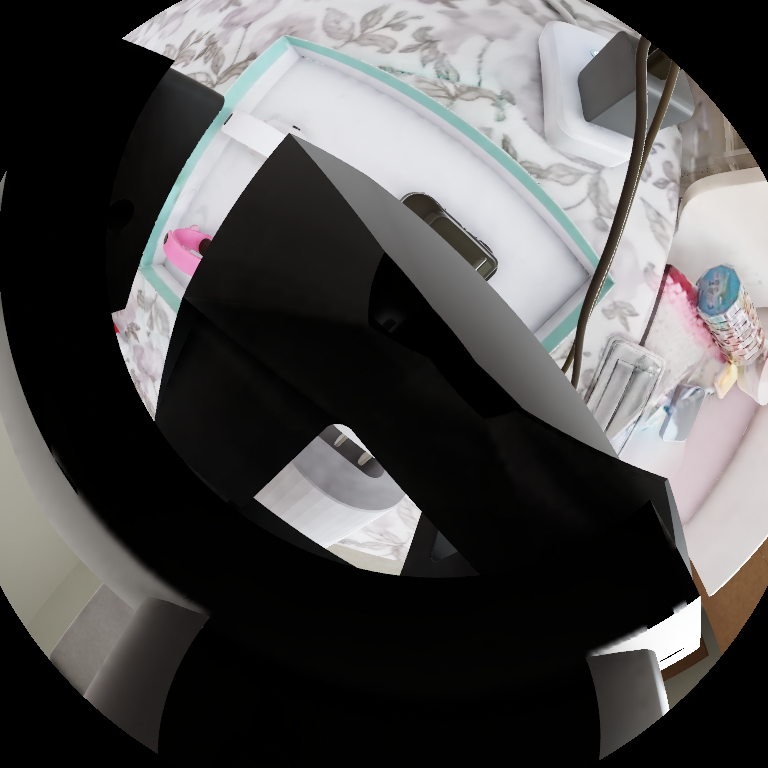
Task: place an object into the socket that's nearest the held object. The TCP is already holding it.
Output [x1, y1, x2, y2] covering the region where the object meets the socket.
[200, 310, 450, 560]
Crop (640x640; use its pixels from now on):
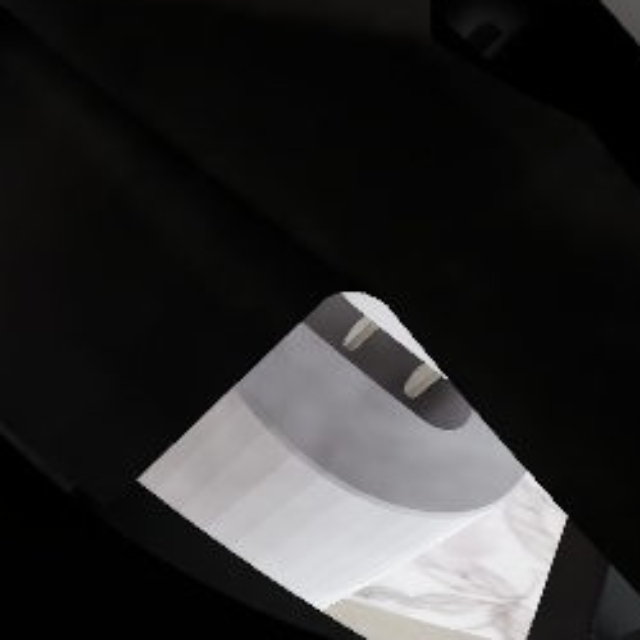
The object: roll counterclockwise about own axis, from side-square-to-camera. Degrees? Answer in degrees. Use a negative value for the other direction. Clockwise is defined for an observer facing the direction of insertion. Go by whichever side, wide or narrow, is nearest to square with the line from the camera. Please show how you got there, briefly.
Across its leading end, its midline runs from [343, 341] to [410, 393]
Square to the camera, that would run from [348, 335] to [406, 399]
So it's rolled about 17° counterclockwise
So: 17
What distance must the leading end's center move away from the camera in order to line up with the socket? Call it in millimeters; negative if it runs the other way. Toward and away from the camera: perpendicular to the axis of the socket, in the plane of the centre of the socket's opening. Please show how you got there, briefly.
Leading end at [377, 367], socket at [383, 319]
Gap along the axis ≈ 2.8 mm
Pushed straight in, it lands at [367, 376]
Its miss has a component of 50.6 px towards the camera
Scale that way ≈ 3.43 px/mm
Offset = 50.6 / 3.43 = 14.8 mm
So: 14.8
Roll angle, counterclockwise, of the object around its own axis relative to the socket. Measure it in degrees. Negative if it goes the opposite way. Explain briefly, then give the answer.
Across its leading end, its midline runs from [343, 341] to [410, 393]
Matched to the socket, that would run from [344, 340] to [410, 394]
So it's rolled about 2° counterclockwise
So: 2
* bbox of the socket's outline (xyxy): [269, 217, 481, 429]
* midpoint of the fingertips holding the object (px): [577, 167]
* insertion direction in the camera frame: [-0.65, 0.65, 0.40]
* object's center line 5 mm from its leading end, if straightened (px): [395, 351]
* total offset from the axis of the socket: 15.7 mm
